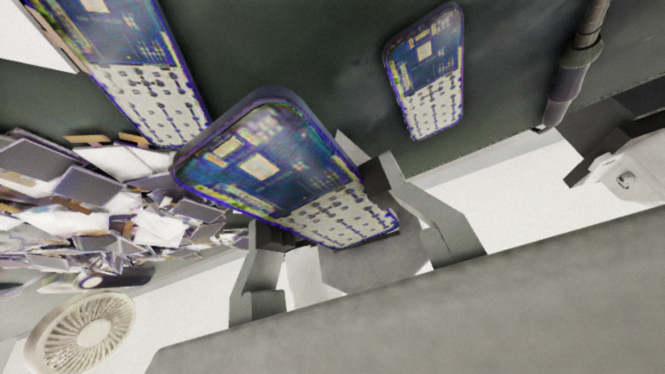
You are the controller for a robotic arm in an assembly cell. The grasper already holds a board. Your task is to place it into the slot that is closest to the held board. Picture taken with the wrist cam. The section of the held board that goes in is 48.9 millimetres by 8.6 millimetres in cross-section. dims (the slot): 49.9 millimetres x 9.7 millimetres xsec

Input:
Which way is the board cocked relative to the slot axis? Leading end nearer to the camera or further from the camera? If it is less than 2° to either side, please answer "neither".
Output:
Nearer
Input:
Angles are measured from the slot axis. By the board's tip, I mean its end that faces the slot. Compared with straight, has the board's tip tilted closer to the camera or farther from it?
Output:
Closer to the camera.
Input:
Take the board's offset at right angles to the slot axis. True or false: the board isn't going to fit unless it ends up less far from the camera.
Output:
False
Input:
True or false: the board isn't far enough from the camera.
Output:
True
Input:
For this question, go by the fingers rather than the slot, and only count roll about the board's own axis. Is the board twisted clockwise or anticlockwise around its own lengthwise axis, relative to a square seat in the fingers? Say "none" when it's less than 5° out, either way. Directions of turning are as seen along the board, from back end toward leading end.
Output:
none
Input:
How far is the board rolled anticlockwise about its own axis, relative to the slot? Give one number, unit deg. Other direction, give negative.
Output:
5
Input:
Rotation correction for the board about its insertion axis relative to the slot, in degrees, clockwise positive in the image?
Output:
+5
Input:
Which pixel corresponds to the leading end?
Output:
(367, 235)
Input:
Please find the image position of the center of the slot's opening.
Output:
(363, 237)
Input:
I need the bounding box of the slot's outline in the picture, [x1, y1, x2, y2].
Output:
[331, 220, 400, 253]
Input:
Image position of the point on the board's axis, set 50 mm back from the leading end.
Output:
(330, 209)
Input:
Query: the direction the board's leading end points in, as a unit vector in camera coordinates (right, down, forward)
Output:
[0.50, 0.43, 0.75]
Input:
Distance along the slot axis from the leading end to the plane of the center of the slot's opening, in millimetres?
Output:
2 mm
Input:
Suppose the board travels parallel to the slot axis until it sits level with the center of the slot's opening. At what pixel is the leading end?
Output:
(368, 235)
